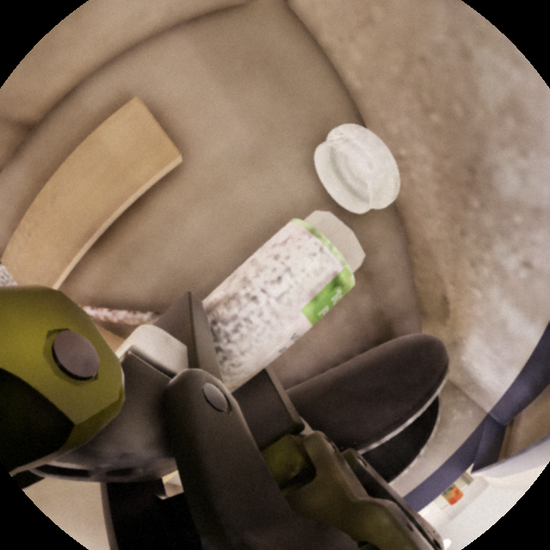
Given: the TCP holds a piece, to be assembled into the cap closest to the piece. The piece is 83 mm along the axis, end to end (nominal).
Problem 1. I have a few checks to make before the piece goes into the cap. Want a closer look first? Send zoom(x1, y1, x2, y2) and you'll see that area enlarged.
zoom(130, 90, 430, 390)
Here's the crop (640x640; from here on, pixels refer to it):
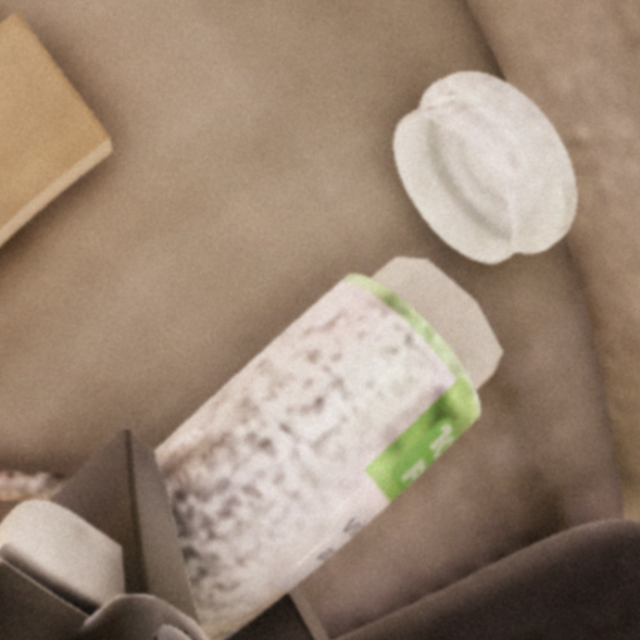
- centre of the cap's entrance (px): [450, 191]
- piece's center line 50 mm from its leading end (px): [203, 532]
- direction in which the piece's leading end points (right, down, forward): [0.75, -0.66, 0.05]
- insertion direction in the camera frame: [0.80, -0.59, 0.05]
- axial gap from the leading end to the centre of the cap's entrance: 13.4 mm
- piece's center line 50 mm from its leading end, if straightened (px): [185, 508]
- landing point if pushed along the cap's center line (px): [505, 270]
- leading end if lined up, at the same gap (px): [387, 232]
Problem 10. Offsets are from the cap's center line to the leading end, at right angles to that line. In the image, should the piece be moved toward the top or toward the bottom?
Top
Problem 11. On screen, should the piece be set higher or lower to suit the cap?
higher
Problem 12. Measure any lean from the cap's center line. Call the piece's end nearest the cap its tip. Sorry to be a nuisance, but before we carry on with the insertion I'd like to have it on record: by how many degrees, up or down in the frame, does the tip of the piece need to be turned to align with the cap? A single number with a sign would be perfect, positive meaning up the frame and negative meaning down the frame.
-5°
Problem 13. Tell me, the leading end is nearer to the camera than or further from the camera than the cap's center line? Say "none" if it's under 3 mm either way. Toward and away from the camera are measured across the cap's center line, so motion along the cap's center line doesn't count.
none
